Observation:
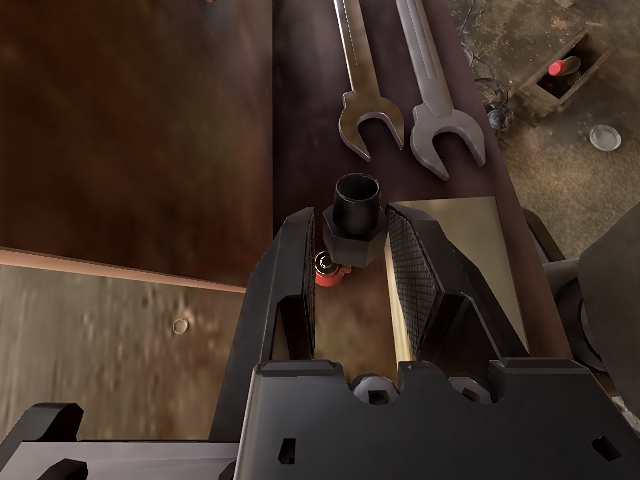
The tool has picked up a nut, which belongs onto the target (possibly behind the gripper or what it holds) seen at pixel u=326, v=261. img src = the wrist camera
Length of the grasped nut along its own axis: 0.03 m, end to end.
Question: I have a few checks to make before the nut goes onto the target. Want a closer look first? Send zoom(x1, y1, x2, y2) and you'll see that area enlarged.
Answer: zoom(280, 190, 390, 300)
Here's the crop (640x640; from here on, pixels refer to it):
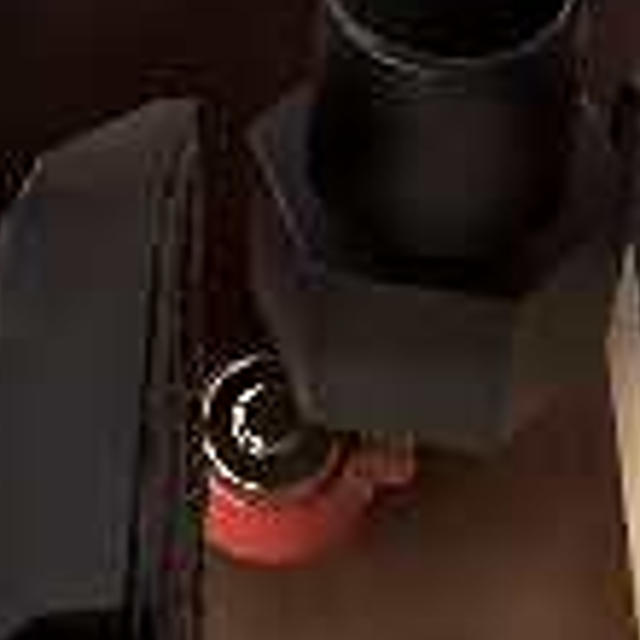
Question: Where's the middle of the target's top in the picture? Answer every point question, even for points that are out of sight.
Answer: (269, 414)
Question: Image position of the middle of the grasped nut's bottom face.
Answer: (425, 314)
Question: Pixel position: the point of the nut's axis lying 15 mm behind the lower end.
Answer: (438, 165)
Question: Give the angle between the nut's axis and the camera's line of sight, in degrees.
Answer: 39
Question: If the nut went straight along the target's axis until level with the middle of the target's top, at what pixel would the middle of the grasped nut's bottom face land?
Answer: (414, 344)
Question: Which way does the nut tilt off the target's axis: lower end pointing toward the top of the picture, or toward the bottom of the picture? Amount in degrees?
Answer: 26 degrees down
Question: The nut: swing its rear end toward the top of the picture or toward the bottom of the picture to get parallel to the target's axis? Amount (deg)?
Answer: 26 degrees down
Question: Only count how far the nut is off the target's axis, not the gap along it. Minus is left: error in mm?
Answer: 11.0 mm
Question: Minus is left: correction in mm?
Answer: -11.0 mm
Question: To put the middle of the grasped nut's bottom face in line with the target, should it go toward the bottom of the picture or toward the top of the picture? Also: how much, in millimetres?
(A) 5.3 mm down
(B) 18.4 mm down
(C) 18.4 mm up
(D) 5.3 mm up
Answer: A
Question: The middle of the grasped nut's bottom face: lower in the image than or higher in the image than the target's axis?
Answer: higher
